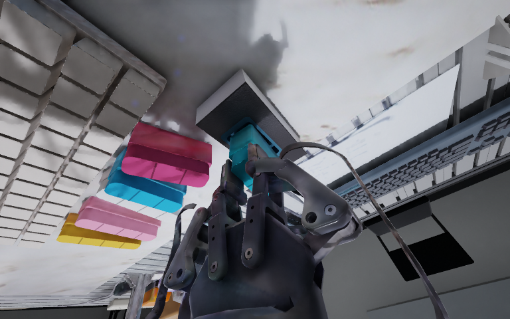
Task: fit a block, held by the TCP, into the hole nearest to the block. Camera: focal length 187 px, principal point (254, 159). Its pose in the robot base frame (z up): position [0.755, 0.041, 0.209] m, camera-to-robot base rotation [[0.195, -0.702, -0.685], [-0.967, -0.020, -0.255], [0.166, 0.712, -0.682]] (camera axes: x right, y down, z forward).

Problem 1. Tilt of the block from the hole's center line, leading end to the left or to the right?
Right
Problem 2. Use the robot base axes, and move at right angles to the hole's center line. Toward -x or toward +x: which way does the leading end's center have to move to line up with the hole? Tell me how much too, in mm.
-x, 1 mm
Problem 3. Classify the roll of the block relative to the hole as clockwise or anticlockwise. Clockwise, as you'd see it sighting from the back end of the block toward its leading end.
Clockwise
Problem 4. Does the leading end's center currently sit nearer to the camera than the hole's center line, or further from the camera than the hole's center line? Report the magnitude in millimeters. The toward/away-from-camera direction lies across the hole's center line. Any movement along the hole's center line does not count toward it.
Nearer, 1 mm
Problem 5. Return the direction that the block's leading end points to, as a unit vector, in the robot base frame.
[-0.10, -0.15, -0.98]
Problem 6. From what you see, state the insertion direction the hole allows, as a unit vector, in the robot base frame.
[0.00, 0.00, -1.00]
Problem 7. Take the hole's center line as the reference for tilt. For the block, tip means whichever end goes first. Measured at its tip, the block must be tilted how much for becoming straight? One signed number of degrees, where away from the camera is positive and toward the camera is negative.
-9°
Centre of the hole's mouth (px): (254, 145)
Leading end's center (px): (255, 148)
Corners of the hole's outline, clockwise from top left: (225, 138), (248, 120), (280, 151), (259, 164)
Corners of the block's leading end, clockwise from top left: (228, 137), (250, 122), (280, 158), (259, 169)
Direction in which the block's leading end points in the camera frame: [-0.04, -0.63, 0.78]
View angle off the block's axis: 36 degrees
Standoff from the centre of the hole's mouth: 7 mm
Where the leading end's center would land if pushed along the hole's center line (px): (254, 145)
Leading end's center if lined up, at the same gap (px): (255, 149)
